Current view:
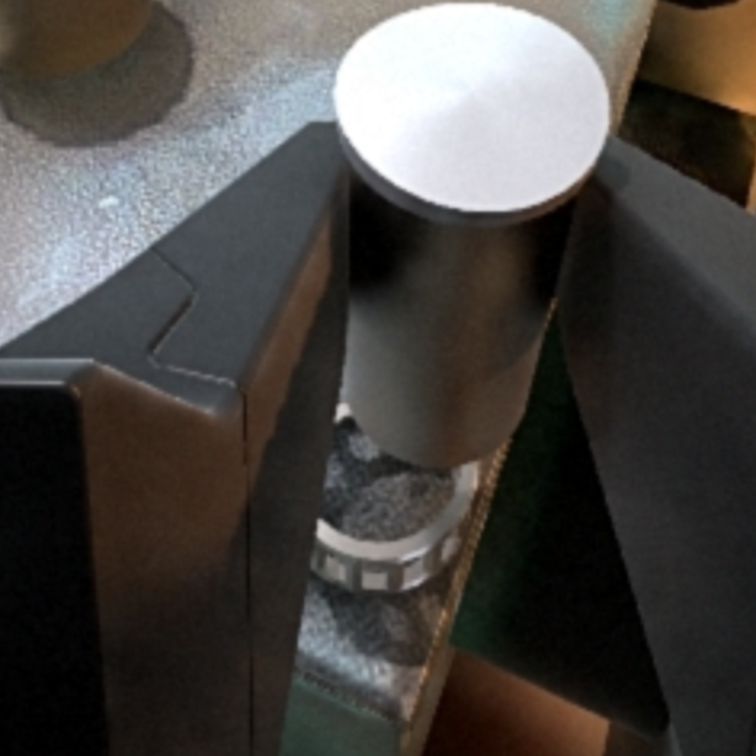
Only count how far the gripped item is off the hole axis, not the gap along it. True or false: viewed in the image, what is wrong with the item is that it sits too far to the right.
True
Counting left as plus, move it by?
6 mm
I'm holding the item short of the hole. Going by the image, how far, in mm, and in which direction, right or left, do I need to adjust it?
6 mm, left
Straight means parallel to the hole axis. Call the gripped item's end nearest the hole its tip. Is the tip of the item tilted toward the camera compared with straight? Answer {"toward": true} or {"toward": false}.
{"toward": true}
